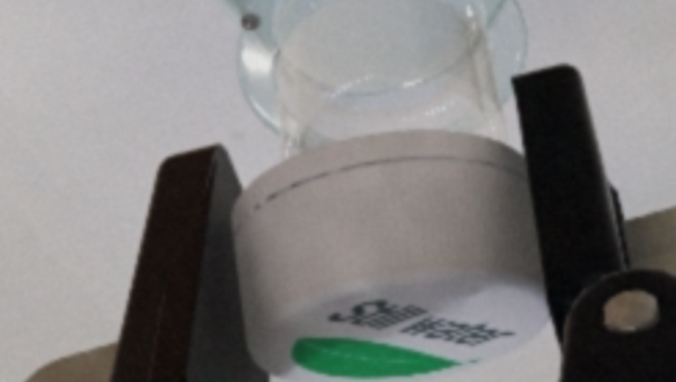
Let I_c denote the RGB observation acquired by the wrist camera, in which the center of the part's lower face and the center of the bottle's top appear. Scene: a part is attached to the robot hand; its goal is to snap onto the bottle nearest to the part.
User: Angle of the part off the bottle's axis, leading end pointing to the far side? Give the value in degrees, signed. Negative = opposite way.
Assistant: -18
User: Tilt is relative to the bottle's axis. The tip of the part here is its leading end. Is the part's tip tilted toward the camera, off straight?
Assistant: Yes.
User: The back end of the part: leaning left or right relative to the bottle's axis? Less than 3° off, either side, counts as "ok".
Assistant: ok
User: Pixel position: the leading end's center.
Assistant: [384, 199]
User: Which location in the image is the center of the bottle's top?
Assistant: [395, 155]
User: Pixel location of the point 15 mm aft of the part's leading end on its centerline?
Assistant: [403, 334]
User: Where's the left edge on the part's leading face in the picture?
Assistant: [232, 222]
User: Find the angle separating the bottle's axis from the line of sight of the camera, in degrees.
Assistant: 47°
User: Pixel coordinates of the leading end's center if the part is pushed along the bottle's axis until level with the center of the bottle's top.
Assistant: [379, 154]
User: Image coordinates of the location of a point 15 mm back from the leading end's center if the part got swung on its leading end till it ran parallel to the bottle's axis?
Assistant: [397, 312]
